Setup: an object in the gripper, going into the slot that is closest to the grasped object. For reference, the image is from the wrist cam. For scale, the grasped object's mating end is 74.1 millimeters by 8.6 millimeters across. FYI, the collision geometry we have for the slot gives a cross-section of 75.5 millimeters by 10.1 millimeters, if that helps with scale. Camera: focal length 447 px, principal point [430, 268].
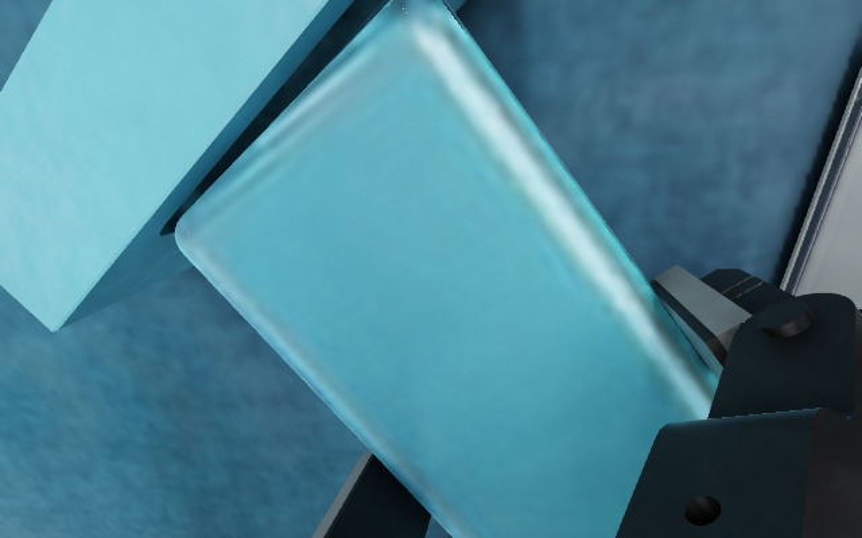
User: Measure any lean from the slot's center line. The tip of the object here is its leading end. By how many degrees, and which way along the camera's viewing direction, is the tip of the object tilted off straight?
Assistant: 2° toward the camera

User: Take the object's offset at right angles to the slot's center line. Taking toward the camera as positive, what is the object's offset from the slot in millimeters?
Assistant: 2.6 mm

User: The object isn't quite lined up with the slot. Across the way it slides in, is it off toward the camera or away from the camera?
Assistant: toward
